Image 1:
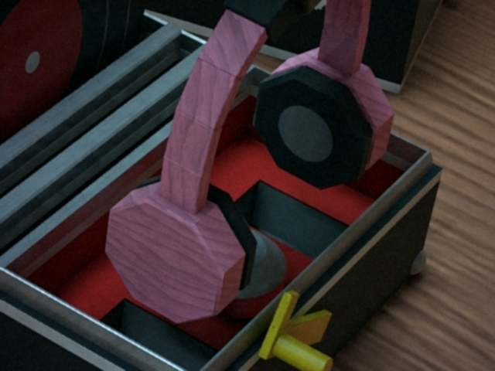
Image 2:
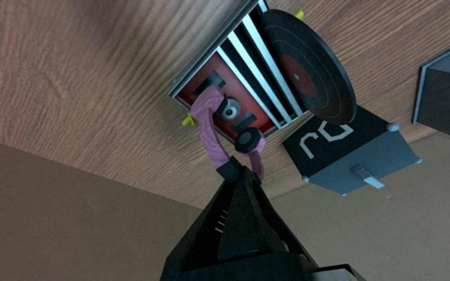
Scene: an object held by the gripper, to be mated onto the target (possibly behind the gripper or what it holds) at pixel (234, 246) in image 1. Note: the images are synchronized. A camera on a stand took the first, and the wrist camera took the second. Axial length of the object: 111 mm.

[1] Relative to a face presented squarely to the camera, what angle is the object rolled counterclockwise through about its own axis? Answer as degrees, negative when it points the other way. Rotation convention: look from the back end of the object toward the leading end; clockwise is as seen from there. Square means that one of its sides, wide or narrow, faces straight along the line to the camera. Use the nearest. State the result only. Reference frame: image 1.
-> -27

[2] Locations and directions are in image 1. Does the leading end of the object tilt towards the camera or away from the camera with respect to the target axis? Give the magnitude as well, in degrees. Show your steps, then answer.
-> If it were straight, the object would be seen about 50° from end-on
It's seen about 48° from end-on
Its back end leans 50 - 48 = 2° towards the camera, so its leading end points away from the camera
Answer: away, 2 deg

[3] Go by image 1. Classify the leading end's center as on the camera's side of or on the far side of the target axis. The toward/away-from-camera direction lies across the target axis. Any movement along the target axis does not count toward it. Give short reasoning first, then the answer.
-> Image 1: leading end at [246, 227], target at [234, 246]
Image 2: leading end at [229, 117], target at [229, 112]
Let g be the gap along the axis, d the offset away from image 1's camera, and s the offset to the right in image 1
s ≈ 2.8 mm
In image 1 it looks 7.0 mm out along the axis: 0.76 g + 0.65 d = 7.0
In image 2 it looks -0.9 mm across the axis (right is positive): 0.82 d - 0.57 s = -0.9
Solving: g = 8.5 mm, d = 0.8 mm
Answer: far side

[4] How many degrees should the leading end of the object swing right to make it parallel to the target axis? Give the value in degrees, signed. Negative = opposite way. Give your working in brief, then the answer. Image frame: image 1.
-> Leading end at [246, 227]
50 mm back along its center line: [266, 115]
If it were straight, that would be at [265, 111]
The difference has a component of 1.1 px right
At about 3.07 px/mm, that's 1.1 / 3.07 = 0.4 mm
Its back end leans asin(0.4 / 50) = 0° that way
Answer: 0
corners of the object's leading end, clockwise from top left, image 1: [128, 297], [303, 138], [353, 164], [181, 328]
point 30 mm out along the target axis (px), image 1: [246, 179]
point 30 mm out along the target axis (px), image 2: [232, 123]
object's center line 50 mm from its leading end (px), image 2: [233, 139]
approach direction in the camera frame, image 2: [-0.11, -0.67, 0.73]
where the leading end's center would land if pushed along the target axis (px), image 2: [229, 114]
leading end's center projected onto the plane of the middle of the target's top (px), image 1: [243, 246]
